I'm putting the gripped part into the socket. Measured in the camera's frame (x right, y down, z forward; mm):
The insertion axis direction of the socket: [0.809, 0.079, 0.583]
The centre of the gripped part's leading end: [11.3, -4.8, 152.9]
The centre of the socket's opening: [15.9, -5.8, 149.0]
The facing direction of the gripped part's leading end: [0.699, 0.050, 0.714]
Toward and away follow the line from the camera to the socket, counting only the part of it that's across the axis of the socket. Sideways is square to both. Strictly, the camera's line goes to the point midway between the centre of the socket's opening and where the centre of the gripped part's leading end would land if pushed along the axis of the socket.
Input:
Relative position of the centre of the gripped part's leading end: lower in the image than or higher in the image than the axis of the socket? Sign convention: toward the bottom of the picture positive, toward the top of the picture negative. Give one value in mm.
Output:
2
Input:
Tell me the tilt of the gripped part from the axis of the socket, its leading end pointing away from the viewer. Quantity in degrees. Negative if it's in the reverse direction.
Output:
9.9
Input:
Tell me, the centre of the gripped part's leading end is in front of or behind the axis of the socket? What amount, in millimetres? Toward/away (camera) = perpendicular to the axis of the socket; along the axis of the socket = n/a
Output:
Behind, 6 mm
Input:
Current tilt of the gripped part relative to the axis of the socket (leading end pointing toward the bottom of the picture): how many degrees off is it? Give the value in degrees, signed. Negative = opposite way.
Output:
-0.5
